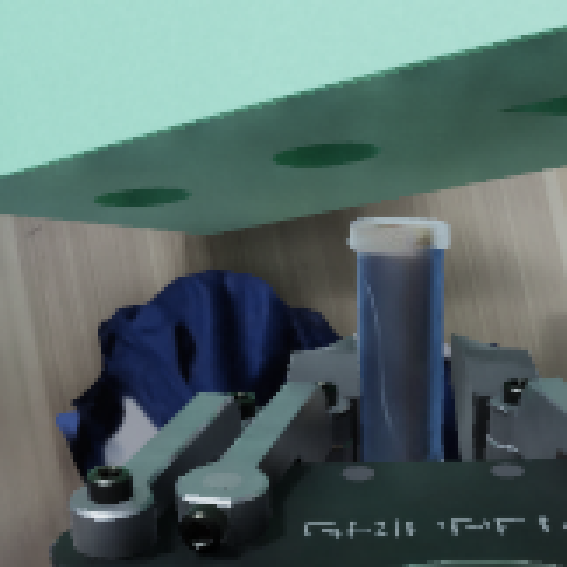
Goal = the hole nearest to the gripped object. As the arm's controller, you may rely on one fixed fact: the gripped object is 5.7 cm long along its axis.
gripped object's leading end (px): [399, 220]
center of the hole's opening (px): [326, 155]
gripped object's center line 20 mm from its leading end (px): [397, 316]
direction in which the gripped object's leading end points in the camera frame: [0.01, -0.99, -0.11]
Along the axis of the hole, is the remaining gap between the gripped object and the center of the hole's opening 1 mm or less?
no
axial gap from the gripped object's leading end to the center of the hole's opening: 16.3 mm
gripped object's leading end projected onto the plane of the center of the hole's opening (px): [390, 143]
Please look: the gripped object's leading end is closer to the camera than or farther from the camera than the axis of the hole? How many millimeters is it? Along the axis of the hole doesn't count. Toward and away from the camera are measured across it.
Hard to tell from this view: probably between 14.0 mm closer and 2.0 mm farther. A closer look or another angle would help.
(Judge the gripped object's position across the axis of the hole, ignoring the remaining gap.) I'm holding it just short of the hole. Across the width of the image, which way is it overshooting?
To the right.
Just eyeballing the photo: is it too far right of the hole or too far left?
It's too far right.
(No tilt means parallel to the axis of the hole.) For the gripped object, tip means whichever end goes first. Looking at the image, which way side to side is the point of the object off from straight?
Right
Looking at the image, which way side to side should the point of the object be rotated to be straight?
Left
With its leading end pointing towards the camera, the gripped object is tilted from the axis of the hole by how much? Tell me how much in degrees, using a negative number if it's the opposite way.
12
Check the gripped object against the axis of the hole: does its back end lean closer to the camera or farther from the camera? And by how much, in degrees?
12° farther
